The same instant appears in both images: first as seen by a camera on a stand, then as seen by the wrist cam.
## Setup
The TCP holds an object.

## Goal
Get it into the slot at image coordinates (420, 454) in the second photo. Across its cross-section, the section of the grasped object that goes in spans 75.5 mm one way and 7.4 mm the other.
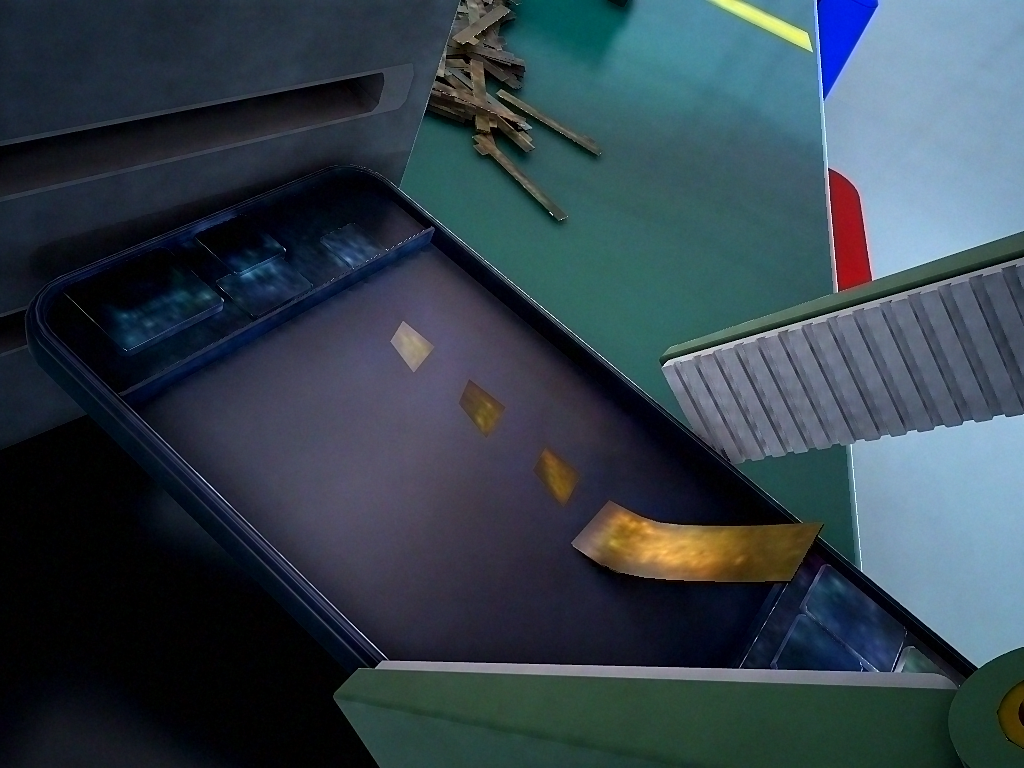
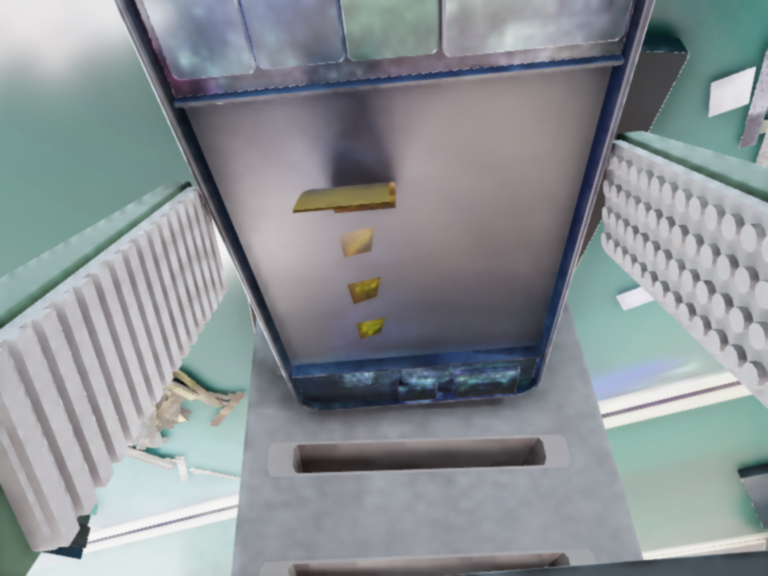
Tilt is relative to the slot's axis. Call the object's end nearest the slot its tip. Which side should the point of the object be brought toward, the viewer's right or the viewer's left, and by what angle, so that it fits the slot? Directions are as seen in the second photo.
The viewer's left, 7°
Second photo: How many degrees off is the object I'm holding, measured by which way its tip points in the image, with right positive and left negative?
7°
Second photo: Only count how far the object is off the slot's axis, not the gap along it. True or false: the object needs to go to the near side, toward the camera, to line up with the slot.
True
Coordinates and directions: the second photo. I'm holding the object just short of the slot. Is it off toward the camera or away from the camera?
It's off away from the camera.
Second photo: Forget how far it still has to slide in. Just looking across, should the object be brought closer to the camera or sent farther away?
closer
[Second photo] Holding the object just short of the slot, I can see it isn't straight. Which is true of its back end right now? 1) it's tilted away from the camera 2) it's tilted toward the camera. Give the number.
2
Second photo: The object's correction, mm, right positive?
5 mm
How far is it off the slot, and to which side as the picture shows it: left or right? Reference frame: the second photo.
5 mm to the left
